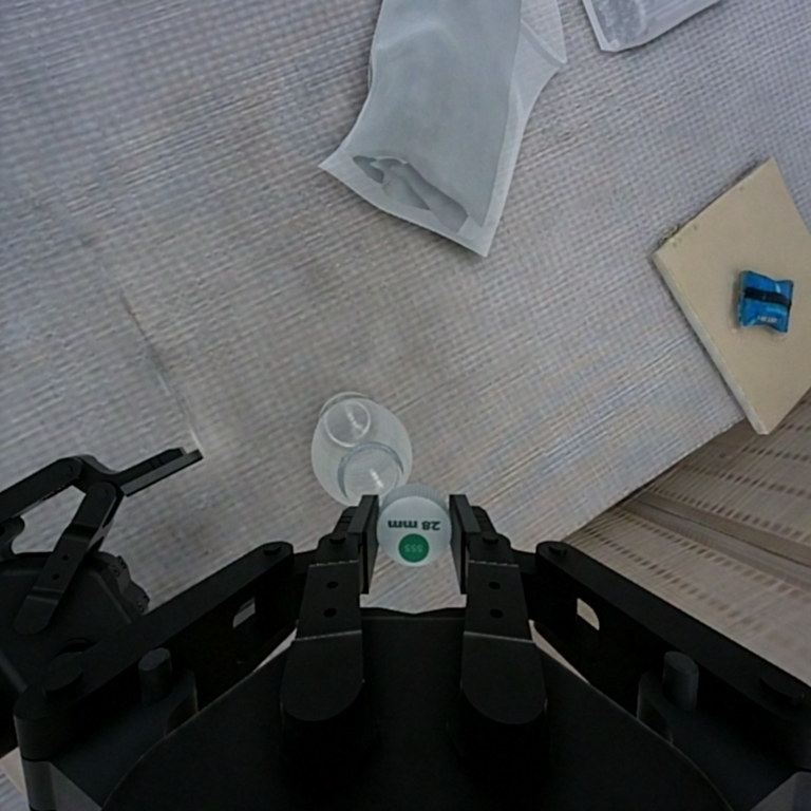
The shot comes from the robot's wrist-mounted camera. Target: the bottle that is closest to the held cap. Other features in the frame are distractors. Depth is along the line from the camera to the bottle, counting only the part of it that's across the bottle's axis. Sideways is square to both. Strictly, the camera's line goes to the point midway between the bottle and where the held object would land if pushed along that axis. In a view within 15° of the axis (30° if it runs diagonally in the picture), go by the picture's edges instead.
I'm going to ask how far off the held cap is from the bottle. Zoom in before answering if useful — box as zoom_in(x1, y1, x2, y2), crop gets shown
zoom_in(310, 430, 500, 620)
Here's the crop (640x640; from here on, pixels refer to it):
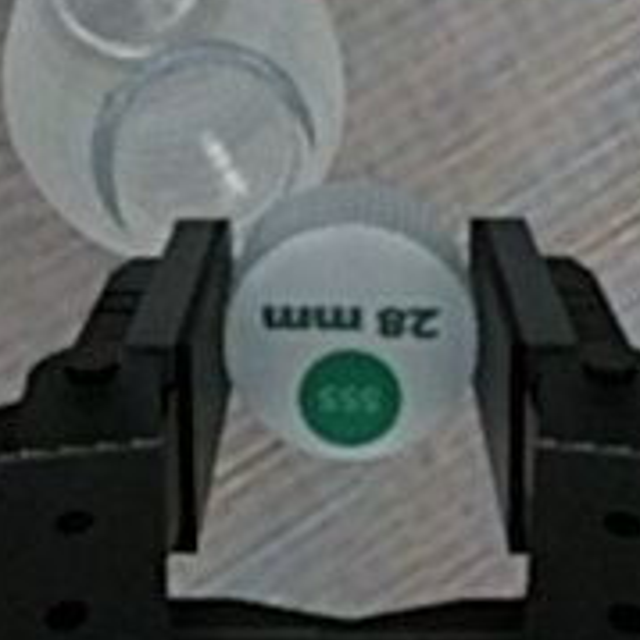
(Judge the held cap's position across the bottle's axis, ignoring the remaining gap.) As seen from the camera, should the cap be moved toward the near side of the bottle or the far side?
near
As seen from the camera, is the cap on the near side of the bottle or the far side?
far
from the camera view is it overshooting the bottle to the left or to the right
to the right
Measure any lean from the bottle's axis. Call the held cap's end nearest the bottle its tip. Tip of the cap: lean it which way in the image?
Left
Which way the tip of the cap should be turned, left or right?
It should be turned to the left.
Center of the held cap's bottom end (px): (350, 295)
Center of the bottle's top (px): (218, 182)
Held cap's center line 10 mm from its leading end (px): (350, 330)
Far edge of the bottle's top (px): (266, 266)
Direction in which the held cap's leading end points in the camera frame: [0.02, -0.11, 0.99]
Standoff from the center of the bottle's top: 6 mm
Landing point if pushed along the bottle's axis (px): (340, 280)
